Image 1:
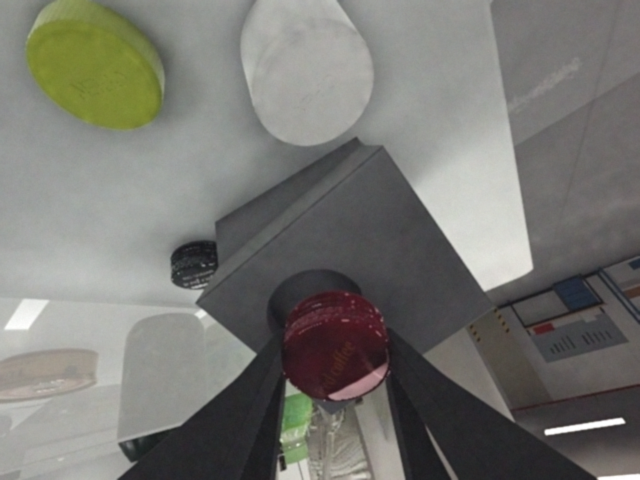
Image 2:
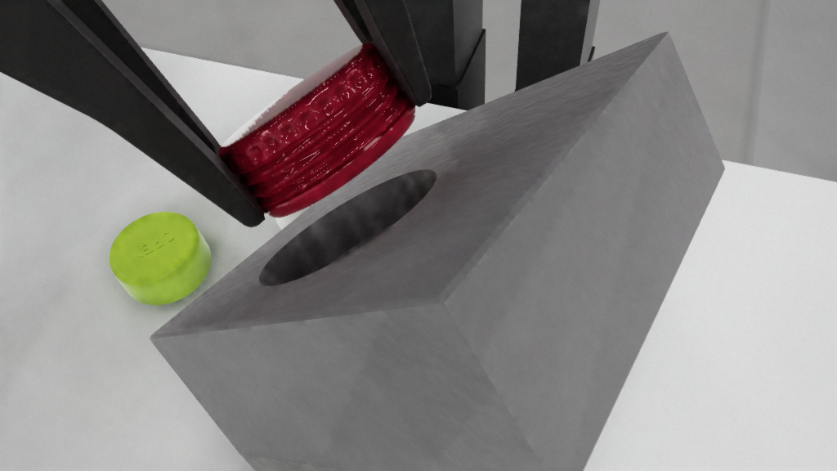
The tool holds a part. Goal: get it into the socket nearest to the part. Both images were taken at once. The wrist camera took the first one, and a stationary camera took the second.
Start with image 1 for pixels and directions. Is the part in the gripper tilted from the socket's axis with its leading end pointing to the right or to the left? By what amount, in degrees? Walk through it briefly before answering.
Leading end at (334, 329)
10 mm back along its center line: (335, 348)
If it were straight, that would be at (337, 347)
The difference has a component of 2.5 px to the left
At about 2.8 px/mm, that's 2.5 / 2.8 = 0.9 mm
Its rear end leans asin(0.9 / 10) = 5° that way, so its leading end points to the right
Answer: Right, 5 degrees
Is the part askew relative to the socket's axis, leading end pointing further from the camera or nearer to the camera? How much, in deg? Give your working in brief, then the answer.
Leading end at (334, 329)
10 mm back along its center line: (335, 348)
If it were straight, that would be at (337, 347)
The difference has a component of 1.1 px further from the camera
At about 2.25 px/mm, that's 1.1 / 2.25 = 0.5 mm
Its rear end leans asin(0.5 / 10) = 3° that way, so its leading end points nearer to the camera
Answer: Nearer, 3 degrees
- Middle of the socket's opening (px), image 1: (317, 314)
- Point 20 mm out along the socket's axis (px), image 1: (320, 347)
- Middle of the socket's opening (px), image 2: (347, 224)
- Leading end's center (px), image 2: (342, 163)
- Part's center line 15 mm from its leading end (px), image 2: (298, 103)
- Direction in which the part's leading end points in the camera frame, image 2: [0.54, 0.76, 0.35]
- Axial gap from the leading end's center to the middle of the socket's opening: 11.4 mm
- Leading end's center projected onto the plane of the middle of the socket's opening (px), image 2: (370, 208)
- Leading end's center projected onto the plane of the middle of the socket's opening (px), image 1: (331, 312)
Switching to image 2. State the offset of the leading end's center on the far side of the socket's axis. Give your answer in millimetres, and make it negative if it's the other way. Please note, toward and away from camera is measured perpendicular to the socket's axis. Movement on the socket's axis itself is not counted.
0.5
